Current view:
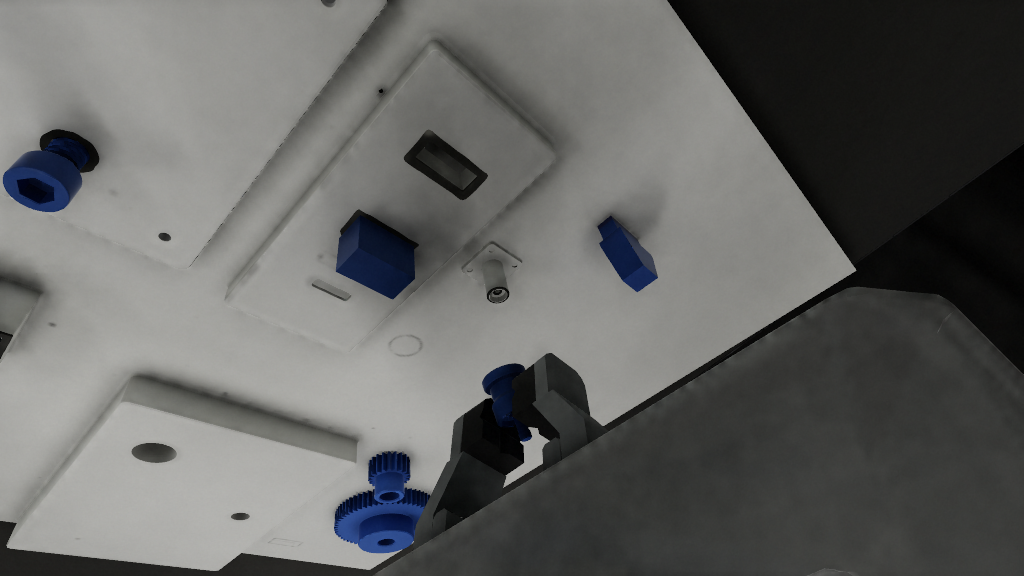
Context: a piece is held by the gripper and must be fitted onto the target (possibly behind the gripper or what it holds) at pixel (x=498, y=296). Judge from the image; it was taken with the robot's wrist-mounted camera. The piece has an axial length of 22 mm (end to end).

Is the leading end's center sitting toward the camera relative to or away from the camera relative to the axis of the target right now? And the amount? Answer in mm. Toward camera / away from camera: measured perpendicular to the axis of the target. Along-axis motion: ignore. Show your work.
Leading end at [502, 375], target at [498, 296]
Gap along the axis ≈ 32.6 mm
Pushed straight on, it lands at [489, 303]
Its miss has a component of 5.6 px away from the camera
Scale that way ≈ 1.89 px/mm
Offset = 5.6 / 1.89 = 3.0 mm
Answer: 3.0 mm away

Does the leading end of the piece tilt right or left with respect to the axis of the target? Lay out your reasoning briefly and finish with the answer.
Leading end at [502, 375]
20 mm back along its center line: [525, 431]
If it were straight, that would be at [513, 429]
The difference has a component of 11.0 px right
At about 3.32 px/mm, that's 11.0 / 3.32 = 3.3 mm
Its rear end leans asin(3.3 / 20) = 9° that way, so its leading end points left
Answer: Left

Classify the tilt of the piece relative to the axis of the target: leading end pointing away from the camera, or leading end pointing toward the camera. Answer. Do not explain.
Toward

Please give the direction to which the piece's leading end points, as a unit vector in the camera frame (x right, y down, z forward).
[-0.35, -0.77, 0.53]
